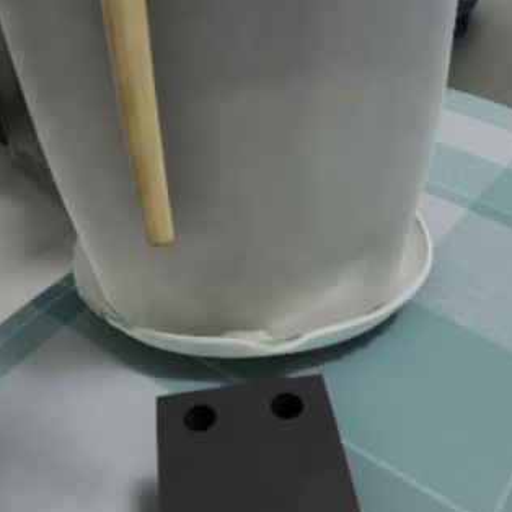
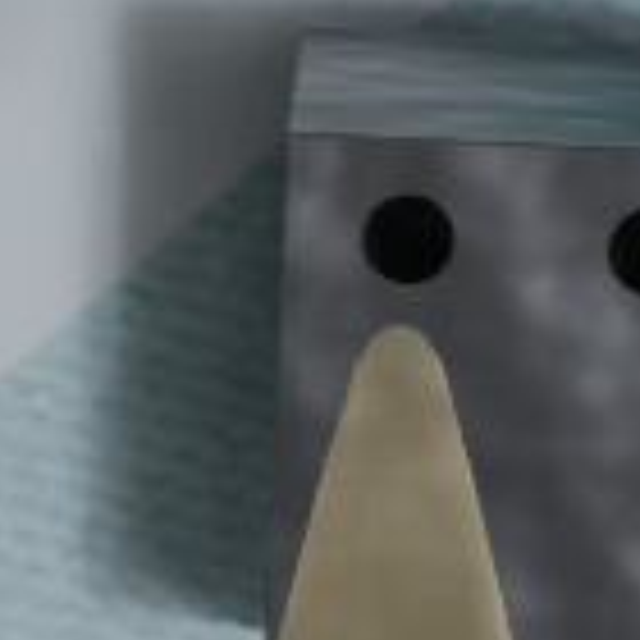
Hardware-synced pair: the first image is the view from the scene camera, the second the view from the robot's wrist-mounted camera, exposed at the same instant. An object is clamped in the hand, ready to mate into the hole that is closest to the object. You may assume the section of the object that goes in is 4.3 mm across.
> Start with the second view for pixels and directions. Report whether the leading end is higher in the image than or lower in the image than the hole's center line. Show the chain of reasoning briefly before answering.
Leading end at (399, 355), hole at (408, 239)
Gap along the axis ≈ 33.6 mm
Pushed straight in, it lands at (405, 215)
Its miss has a component of 24.4 px up in the image
Scale that way ≈ 15.85 px/mm
Offset = 24.4 / 15.85 = 1.5 mm
So: higher
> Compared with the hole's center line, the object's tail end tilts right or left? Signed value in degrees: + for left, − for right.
0
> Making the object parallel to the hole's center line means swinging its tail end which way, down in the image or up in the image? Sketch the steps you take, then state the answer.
Leading end at (399, 355)
50 mm back along its center line: (398, 401)
If it were straight, that would be at (386, 636)
The difference has a component of 227.1 px up in the image
At about 21.03 px/mm, that's 227.1 / 21.03 = 10.8 mm
Its tail end leans asin(10.8 / 50) = 12° that way, so its leading end points down in the image
So: down
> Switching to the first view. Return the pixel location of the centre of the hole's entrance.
(199, 417)
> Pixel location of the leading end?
(161, 245)
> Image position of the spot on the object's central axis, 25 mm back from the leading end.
(128, 43)
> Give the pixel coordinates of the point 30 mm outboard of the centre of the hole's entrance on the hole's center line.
(168, 275)
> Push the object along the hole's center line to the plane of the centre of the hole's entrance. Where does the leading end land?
(197, 411)
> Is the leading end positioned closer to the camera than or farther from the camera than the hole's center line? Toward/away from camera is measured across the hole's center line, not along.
farther
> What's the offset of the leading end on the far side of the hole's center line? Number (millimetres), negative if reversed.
1.6
